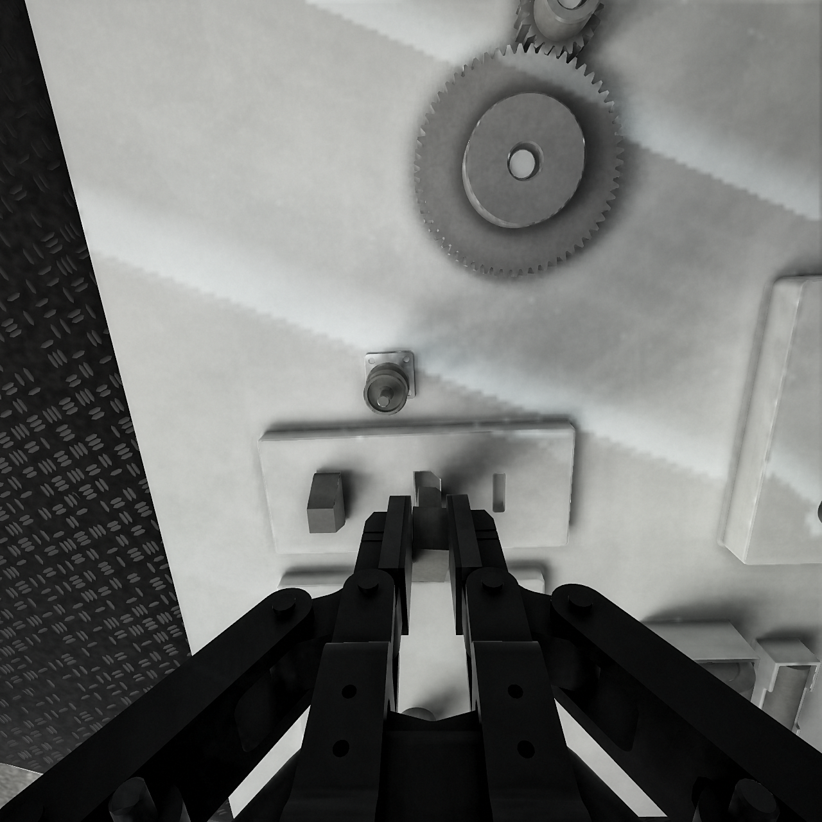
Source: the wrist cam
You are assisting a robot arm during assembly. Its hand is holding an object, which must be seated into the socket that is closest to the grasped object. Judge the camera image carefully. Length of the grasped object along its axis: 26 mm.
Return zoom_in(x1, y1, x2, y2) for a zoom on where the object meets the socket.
zoom_in(350, 420, 530, 600)
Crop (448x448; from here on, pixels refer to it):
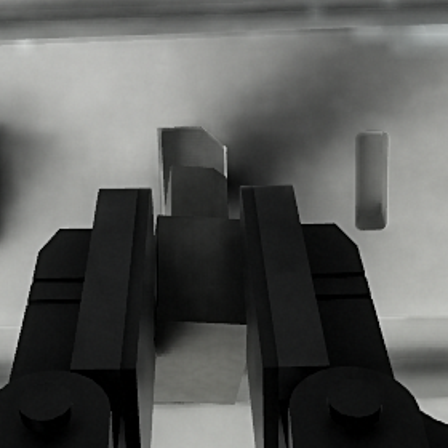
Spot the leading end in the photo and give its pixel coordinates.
[193, 201]
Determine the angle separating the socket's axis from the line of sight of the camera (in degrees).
29°
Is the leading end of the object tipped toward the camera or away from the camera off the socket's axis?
toward
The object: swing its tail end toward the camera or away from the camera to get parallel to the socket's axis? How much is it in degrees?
toward, 25°
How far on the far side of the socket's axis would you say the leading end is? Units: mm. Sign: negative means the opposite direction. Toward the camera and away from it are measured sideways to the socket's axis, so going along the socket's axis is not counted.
-0.3
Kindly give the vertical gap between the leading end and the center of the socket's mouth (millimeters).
6.2 mm
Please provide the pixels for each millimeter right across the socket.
6.6
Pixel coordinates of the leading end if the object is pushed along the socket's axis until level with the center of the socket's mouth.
[193, 181]
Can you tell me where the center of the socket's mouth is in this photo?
[193, 182]
